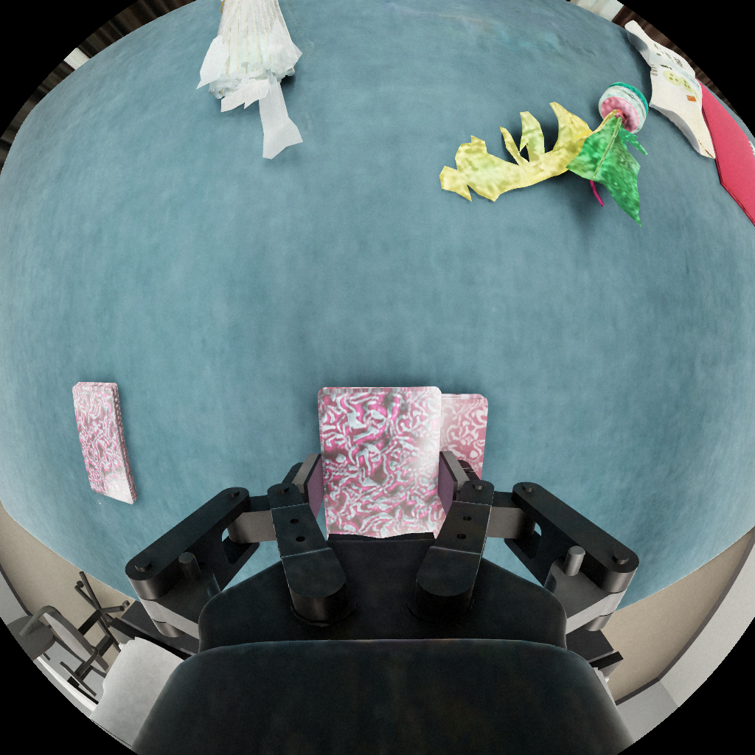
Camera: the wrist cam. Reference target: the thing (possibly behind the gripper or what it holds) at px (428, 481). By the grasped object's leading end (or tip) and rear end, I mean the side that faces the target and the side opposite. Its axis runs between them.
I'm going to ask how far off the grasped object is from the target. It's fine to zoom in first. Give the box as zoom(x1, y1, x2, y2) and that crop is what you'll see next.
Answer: zoom(150, 250, 560, 660)
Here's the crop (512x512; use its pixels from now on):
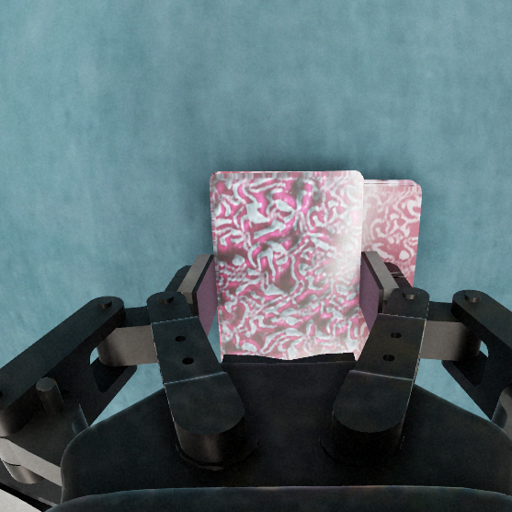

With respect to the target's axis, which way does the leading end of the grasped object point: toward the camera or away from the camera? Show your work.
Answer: If it were straight, the grasped object would be seen about 25° from end-on
It's seen about 24° from end-on
Its rear end leans 25 - 24 = 1° toward the camera, so its leading end points away from the camera
So: Away

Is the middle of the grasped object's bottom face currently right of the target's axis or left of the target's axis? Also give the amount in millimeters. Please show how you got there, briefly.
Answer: Leading end at (287, 282), target at (347, 289)
Gap along the axis ≈ 5.2 mm
Pushed straight on, it lands at (287, 277)
Its miss has a component of 57.0 px left
Scale that way ≈ 2.39 px/mm
Offset = 57.0 / 2.39 = 23.8 mm
So: Left, 23.8 mm

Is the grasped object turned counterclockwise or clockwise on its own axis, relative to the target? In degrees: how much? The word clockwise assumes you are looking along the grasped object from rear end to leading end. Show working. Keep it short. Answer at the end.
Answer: Across its leading end, its midline runs from (215, 281) to (359, 281)
Matched to the target, that would run from (215, 280) to (359, 281)
So it's rolled about 1° counterclockwise
So: Counterclockwise, 1 deg

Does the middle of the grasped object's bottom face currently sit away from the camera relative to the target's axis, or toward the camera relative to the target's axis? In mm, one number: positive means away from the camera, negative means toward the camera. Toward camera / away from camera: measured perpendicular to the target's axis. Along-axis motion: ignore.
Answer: -10.0

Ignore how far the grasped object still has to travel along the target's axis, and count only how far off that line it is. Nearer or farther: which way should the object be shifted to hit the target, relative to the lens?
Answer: Farther
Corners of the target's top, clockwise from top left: (277, 184), (423, 184), (400, 368), (277, 372)
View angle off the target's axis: 28 deg
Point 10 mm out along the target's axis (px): (350, 300)
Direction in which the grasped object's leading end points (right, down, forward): [0.01, -0.09, 1.00]
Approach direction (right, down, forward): [0.02, -0.12, 0.99]
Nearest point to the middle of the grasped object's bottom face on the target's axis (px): (348, 294)
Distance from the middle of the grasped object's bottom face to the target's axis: 25.9 mm
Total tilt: 2 deg
